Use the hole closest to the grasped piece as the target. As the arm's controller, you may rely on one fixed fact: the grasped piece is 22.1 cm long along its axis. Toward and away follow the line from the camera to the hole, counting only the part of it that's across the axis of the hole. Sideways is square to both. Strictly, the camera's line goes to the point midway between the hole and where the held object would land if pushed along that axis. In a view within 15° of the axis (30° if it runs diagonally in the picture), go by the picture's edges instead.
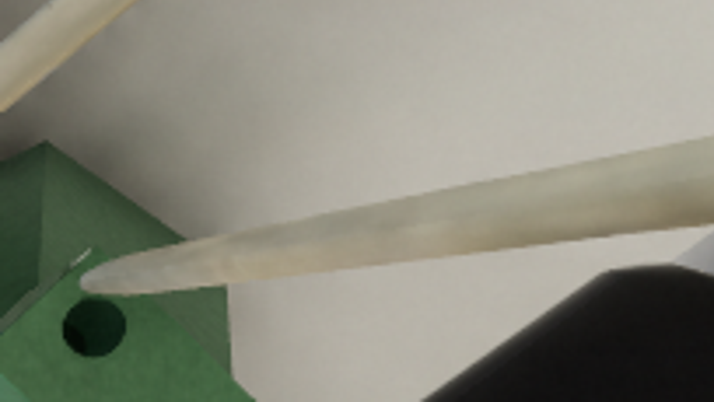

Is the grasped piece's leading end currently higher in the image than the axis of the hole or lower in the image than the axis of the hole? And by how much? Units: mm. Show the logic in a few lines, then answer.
Leading end at (88, 281), hole at (94, 327)
Gap along the axis ≈ 0.2 mm
Pushed straight in, it lands at (88, 282)
Its miss has a component of 42.1 px up in the image
Scale that way ≈ 8.65 px/mm
Offset = 42.1 / 8.65 = 4.9 mm
Final answer: Higher, 4.9 mm
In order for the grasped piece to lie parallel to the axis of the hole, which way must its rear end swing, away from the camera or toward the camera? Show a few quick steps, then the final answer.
Leading end at (88, 281)
50 mm back along its center line: (220, 260)
If it were straight, that would be at (220, 199)
The difference has a component of 30.9 px toward the camera
At about 10.37 px/mm, that's 30.9 / 10.37 = 3.0 mm
Its rear end leans asin(3.0 / 50) = 3° that way, so its leading end points away from the camera
Final answer: Away
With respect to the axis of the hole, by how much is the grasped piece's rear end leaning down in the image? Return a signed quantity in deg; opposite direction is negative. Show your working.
Leading end at (88, 281)
50 mm back along its center line: (220, 260)
If it were straight, that would be at (220, 199)
The difference has a component of 51.9 px down in the image
At about 10.05 px/mm, that's 51.9 / 10.05 = 5.2 mm
Its rear end leans asin(5.2 / 50) = 6° that way, so its leading end points up in the image
Final answer: 6
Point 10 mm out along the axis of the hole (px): (118, 314)
